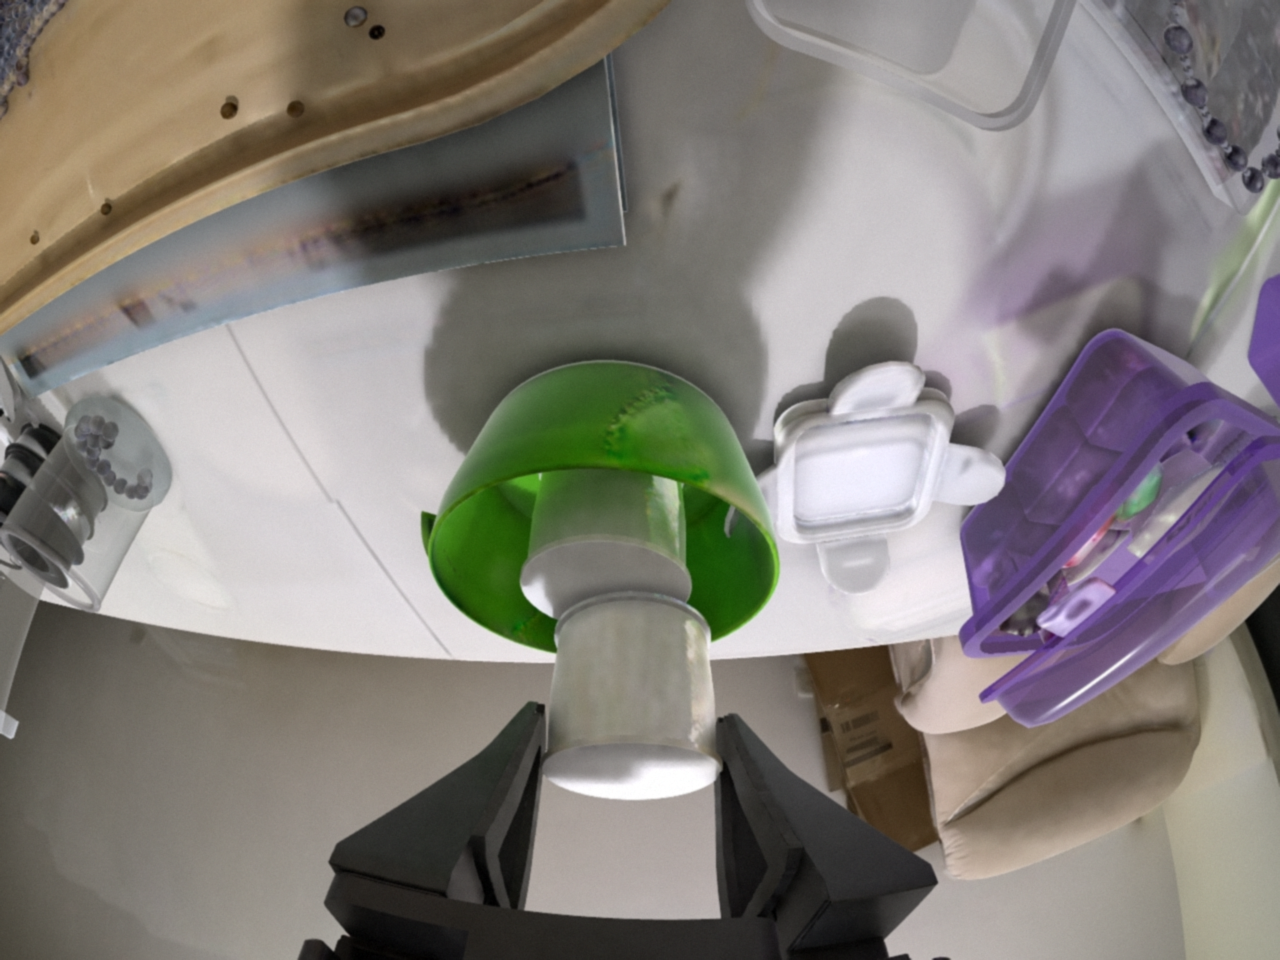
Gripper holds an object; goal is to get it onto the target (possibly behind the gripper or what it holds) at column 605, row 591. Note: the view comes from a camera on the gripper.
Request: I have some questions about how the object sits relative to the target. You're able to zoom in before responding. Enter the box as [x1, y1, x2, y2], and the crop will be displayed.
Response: [500, 440, 900, 840]
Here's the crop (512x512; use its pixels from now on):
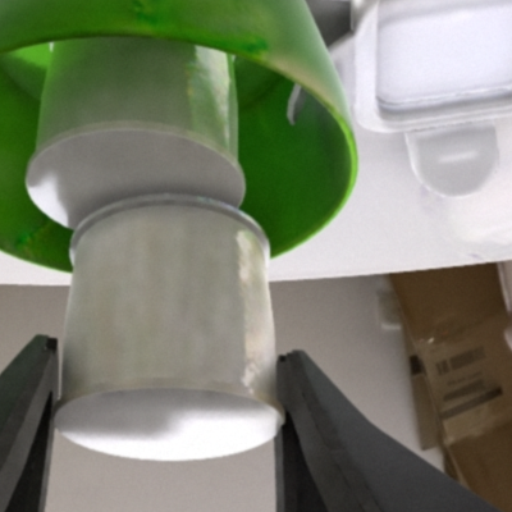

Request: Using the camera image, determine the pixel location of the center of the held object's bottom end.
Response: (169, 253)

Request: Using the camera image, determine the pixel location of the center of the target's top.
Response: (134, 193)

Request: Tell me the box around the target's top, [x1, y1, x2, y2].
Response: [24, 128, 244, 244]

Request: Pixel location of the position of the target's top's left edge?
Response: (24, 187)

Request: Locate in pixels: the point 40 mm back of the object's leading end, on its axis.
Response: (168, 405)

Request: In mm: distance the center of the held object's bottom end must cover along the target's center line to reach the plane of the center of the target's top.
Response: 4 mm

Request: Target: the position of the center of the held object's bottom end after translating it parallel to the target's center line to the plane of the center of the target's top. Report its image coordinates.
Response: (170, 239)

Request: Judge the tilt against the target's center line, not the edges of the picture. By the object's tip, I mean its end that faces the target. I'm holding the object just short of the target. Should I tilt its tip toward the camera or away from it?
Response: Toward the camera.

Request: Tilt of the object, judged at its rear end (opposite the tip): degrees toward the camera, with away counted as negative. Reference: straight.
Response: 7°

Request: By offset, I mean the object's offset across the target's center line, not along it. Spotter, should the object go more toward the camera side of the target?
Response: Yes

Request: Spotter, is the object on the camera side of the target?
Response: No
